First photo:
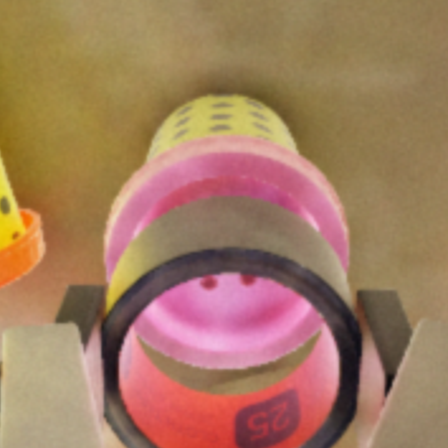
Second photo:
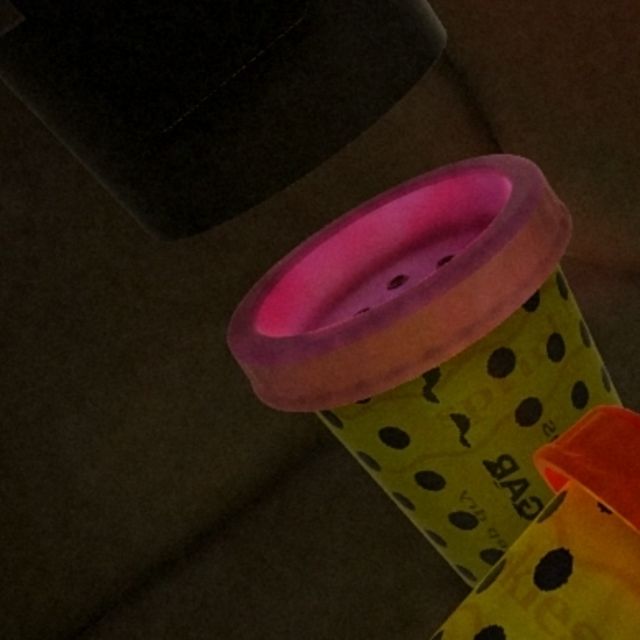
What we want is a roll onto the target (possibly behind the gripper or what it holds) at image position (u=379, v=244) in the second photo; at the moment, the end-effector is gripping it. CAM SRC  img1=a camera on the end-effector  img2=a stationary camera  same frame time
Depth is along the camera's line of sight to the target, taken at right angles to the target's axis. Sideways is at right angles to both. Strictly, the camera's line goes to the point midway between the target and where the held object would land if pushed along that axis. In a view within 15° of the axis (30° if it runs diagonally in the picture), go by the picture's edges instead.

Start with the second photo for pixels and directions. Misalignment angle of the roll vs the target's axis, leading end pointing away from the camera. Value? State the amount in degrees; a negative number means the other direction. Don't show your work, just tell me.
1
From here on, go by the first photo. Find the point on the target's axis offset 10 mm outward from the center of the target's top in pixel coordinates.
(226, 294)
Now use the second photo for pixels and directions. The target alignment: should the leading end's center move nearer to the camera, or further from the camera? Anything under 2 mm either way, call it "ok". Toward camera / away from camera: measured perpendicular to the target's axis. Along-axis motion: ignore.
ok
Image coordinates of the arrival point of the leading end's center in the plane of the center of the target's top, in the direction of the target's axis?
(375, 247)
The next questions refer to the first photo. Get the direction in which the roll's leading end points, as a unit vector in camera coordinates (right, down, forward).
[0.08, -0.46, 0.88]
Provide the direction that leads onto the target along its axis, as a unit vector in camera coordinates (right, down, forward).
[0.06, -0.54, 0.84]
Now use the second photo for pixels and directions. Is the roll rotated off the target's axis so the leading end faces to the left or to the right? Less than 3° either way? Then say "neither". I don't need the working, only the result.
Right
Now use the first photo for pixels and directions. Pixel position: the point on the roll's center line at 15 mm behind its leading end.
(227, 346)
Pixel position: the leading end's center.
(227, 310)
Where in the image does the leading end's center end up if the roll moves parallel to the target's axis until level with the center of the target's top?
(225, 266)
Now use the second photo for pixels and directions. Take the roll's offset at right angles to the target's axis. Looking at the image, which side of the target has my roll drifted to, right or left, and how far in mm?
Left, 0.8 mm
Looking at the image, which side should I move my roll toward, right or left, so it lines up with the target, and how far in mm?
Right, 0.8 mm
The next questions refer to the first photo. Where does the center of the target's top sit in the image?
(226, 270)
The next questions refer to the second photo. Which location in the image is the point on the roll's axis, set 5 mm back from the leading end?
(273, 97)
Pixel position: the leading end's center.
(300, 131)
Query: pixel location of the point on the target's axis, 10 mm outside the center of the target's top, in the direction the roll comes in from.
(339, 181)
